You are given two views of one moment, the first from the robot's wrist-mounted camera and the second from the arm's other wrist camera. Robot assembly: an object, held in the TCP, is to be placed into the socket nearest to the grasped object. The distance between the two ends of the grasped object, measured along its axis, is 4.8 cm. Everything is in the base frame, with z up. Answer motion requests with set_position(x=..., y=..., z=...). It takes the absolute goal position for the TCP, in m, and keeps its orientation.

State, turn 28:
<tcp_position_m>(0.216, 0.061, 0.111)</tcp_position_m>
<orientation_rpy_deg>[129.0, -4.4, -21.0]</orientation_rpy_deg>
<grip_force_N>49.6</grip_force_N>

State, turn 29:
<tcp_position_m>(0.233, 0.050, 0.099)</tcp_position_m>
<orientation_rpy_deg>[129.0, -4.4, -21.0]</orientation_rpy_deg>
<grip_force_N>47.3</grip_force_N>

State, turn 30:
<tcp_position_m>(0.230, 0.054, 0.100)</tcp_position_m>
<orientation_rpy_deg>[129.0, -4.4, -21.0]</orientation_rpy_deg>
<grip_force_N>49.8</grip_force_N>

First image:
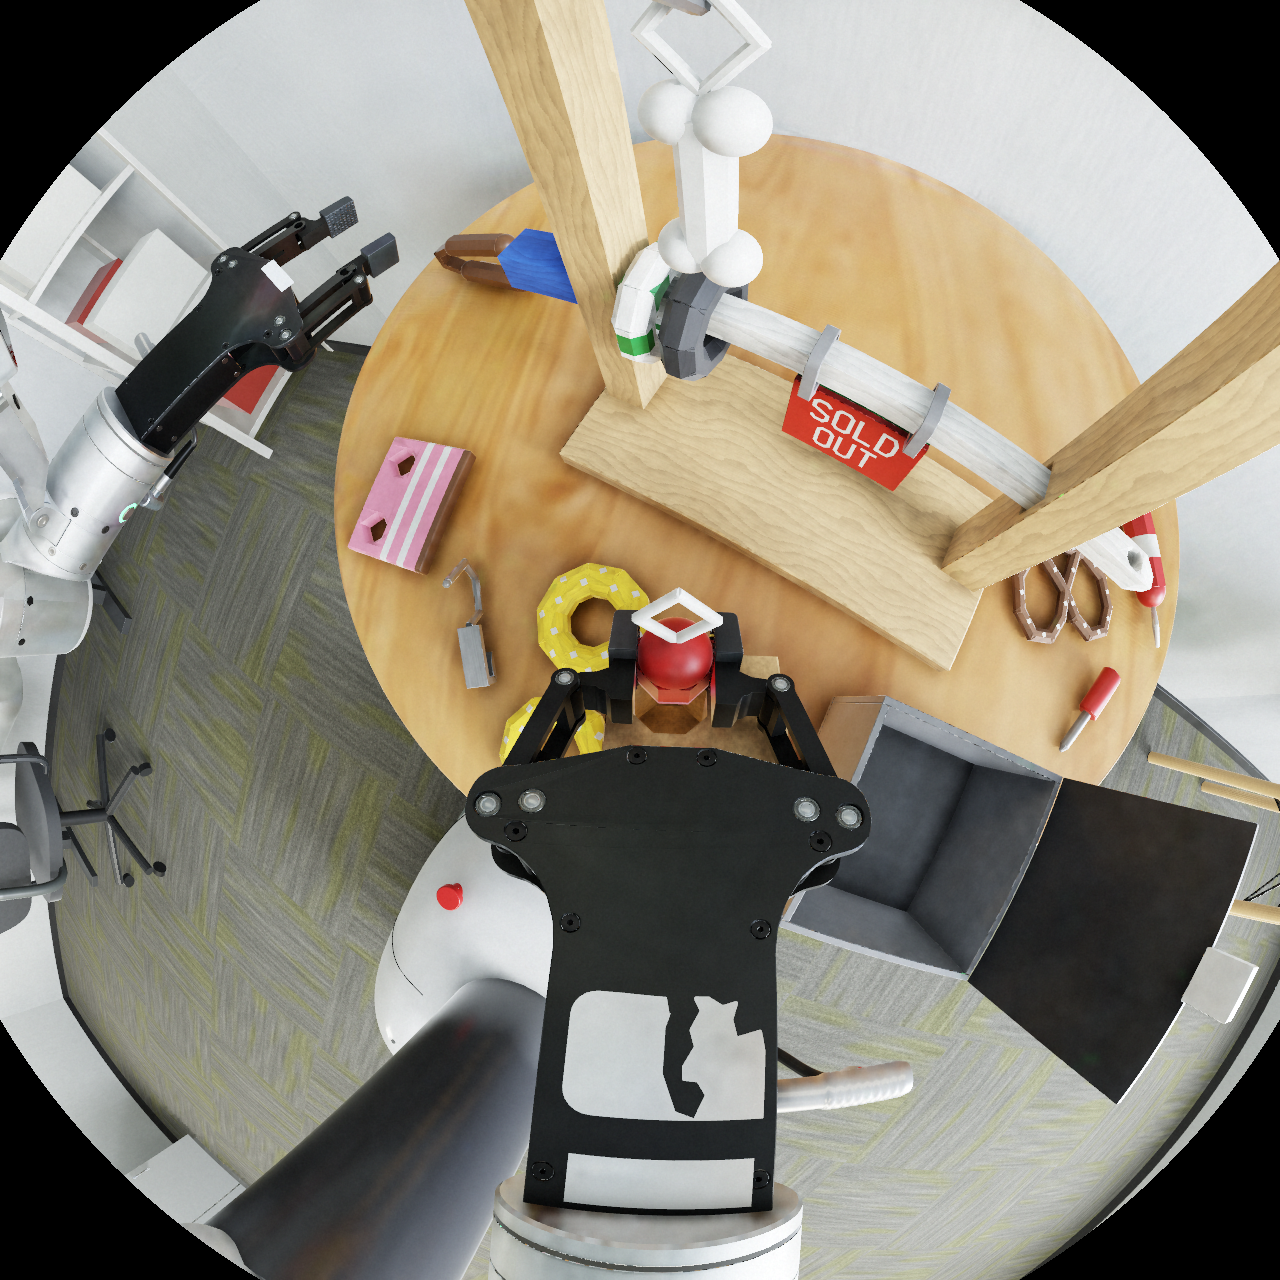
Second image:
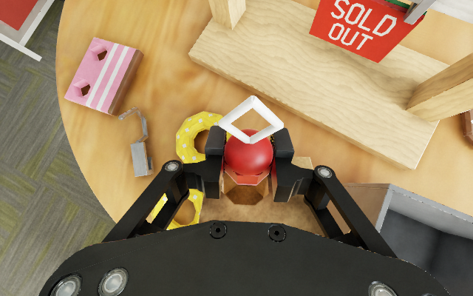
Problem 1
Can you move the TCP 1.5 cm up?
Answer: set_position(x=0.230, y=0.054, z=0.115)

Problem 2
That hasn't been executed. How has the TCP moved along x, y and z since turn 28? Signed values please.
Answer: (0.014, -0.007, -0.011)
